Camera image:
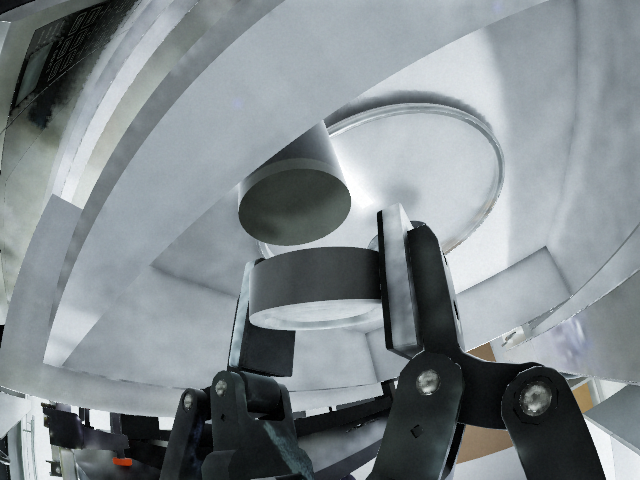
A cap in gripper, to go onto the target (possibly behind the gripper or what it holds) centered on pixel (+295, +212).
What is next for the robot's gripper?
Swing the cap's tail end 7 degrees right and 9 degrees towards the camera, pivoting on its leading end. Shift the cap 4.0 mm left and 3.7 mm away from the camera. Then slide it straight on.
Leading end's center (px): [321, 275]
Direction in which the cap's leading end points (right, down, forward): [-0.08, -0.90, 0.43]
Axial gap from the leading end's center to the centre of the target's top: 28.1 mm
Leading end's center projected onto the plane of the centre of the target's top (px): [305, 203]
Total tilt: 11 degrees
